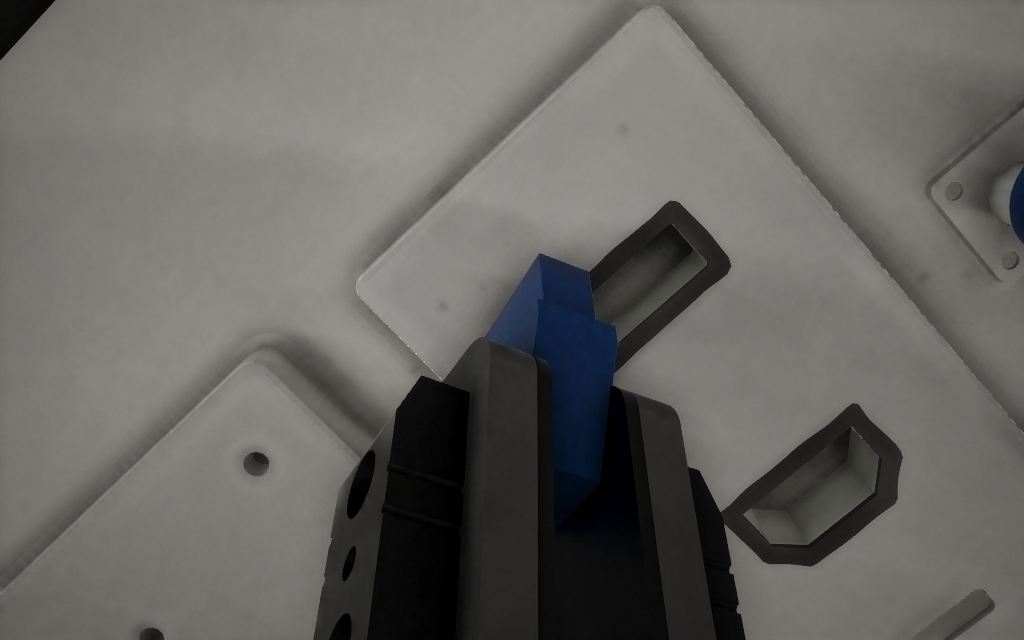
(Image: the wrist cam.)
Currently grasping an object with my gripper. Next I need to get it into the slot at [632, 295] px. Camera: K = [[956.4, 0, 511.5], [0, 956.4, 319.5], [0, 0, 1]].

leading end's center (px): (527, 316)
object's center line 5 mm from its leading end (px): (529, 346)
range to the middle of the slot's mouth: 12.1 cm
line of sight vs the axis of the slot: 15 degrees
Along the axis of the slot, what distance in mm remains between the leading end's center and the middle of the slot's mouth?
Can't tell exactly when looking along the axis: probably 4 to 17 mm. A look from the side would help.
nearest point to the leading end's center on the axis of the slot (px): (639, 307)
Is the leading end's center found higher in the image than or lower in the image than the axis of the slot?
lower
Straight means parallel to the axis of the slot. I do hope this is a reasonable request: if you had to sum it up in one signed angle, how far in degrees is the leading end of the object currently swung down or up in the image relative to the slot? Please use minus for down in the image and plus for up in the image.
+29°
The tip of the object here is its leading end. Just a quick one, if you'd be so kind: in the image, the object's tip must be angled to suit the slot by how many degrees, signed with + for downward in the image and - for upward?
+29°
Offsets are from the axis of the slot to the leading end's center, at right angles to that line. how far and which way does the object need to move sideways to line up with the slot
13.2 mm right
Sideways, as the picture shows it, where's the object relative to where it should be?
Too far left
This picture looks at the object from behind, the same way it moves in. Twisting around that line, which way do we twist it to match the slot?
Clockwise.
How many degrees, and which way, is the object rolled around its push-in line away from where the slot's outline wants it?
21° counterclockwise.
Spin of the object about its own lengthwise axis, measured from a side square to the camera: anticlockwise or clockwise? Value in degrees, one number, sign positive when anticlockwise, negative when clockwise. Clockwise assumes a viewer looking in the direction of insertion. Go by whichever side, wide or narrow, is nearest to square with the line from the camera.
-29
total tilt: 29 degrees
